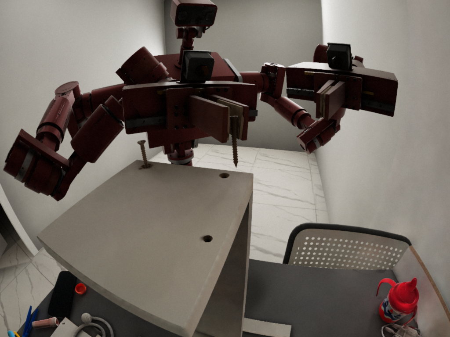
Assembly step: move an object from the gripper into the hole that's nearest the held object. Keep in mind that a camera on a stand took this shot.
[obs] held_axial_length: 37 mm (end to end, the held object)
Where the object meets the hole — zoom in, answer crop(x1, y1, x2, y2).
crop(180, 90, 280, 190)
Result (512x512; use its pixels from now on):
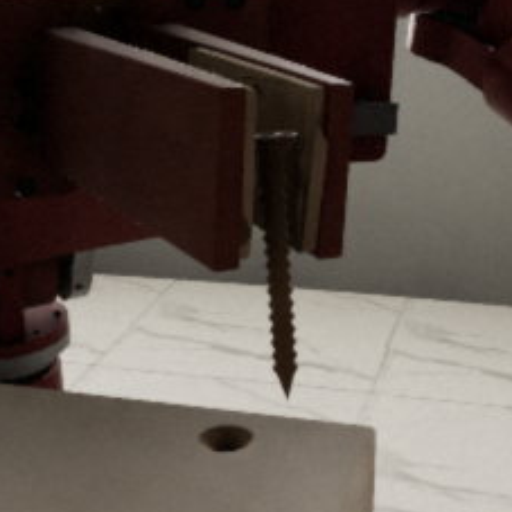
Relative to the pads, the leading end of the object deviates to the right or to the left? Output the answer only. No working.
Right
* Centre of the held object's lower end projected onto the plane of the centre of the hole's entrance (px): [288, 433]
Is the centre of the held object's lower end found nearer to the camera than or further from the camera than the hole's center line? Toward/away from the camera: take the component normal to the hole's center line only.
Further
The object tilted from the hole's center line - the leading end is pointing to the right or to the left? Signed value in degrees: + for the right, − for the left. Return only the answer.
+3
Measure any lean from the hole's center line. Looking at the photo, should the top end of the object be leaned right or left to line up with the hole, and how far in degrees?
Right, 3°
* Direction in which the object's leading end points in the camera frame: [0.08, 0.93, 0.35]
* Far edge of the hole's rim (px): [226, 427]
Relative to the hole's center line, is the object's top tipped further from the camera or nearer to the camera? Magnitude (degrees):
6 deg further
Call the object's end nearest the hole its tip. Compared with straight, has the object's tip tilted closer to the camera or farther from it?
Closer to the camera.
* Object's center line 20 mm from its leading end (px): [277, 259]
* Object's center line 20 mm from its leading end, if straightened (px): [285, 263]
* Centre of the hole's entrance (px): [226, 438]
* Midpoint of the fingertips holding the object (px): [280, 175]
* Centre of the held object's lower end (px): [287, 400]
